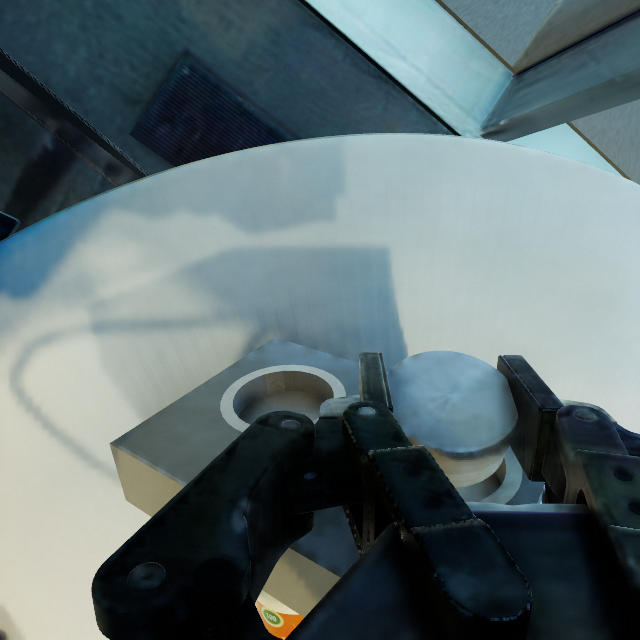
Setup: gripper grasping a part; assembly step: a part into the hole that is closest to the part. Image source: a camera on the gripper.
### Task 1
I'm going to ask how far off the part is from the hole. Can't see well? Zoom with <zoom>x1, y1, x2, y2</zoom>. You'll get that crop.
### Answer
<zoom>330, 320, 600, 590</zoom>
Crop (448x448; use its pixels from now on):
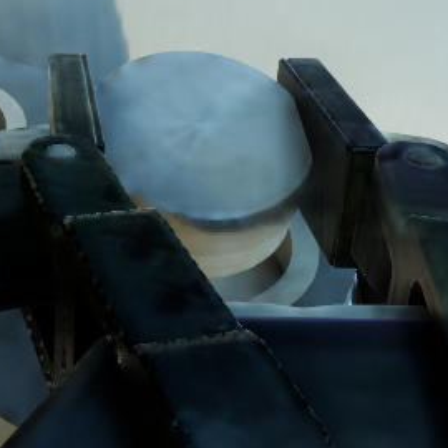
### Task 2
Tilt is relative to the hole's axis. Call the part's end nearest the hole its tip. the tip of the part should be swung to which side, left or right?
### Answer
right
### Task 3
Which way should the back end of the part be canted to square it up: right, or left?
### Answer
It should be canted left.
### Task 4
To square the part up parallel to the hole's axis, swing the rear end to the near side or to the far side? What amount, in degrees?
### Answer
13 degrees to the far side
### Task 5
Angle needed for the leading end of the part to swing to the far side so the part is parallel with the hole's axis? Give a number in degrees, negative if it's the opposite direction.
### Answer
-13
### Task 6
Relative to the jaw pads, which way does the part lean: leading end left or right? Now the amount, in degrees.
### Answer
2 degrees right
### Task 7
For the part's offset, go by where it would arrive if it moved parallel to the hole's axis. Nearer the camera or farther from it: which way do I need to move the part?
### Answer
Farther from it.
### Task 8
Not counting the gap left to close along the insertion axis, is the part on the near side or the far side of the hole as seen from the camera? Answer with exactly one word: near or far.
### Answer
near
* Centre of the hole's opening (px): (185, 229)
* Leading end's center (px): (186, 189)
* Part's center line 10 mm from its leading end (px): (192, 154)
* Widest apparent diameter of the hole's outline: 210 px
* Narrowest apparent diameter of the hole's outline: 137 px
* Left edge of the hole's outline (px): (83, 217)
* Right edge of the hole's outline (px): (292, 243)
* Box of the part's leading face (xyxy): [85, 114, 291, 278]
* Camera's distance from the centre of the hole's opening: 18.5 cm
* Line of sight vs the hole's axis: 49 degrees
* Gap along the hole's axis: 14.4 mm
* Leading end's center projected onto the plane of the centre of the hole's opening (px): (182, 247)
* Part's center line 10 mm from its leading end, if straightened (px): (189, 145)
